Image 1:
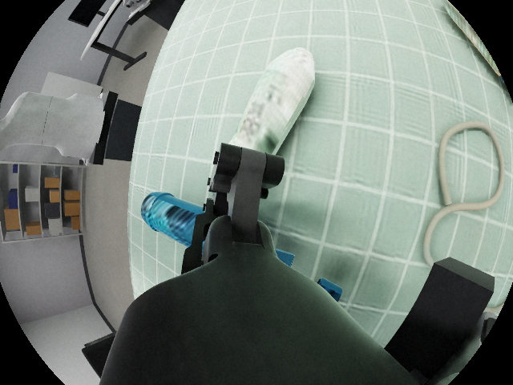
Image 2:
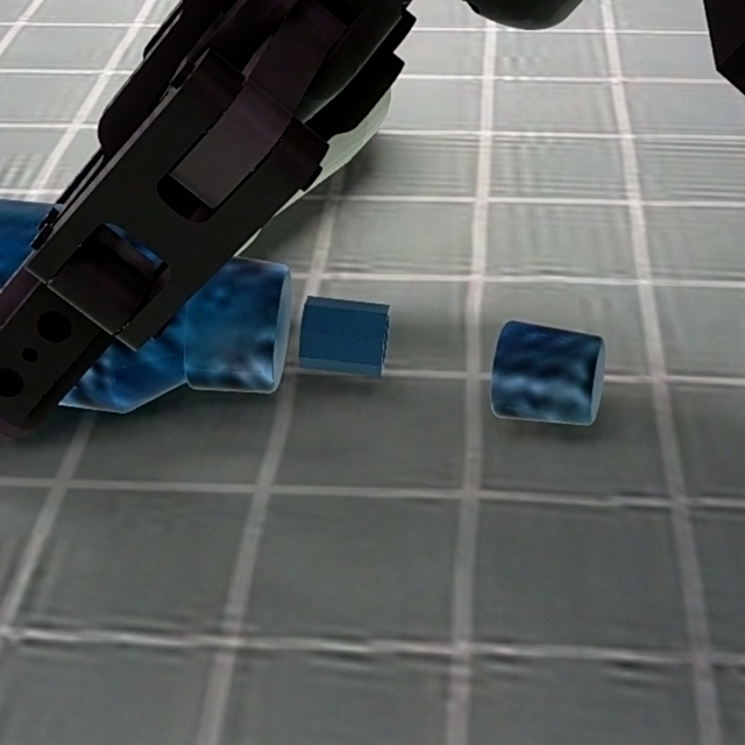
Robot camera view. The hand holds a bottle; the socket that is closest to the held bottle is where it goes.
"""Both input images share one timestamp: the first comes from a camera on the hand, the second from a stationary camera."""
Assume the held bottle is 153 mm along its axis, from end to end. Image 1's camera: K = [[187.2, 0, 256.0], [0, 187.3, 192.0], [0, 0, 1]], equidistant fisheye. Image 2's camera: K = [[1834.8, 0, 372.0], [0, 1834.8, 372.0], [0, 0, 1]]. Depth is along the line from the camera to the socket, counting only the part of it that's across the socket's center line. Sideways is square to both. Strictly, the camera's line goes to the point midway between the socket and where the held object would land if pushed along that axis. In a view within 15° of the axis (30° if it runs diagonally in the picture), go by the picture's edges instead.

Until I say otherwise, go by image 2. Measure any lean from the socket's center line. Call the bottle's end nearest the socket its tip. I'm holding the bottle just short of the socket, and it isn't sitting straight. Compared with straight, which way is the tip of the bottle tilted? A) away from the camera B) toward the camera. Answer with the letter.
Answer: A

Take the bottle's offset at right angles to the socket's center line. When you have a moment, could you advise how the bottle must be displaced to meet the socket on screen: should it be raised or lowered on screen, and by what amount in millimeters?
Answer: Lowered, 2.3 mm

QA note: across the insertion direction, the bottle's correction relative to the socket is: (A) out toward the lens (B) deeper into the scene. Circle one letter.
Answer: A

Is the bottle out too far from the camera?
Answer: Yes
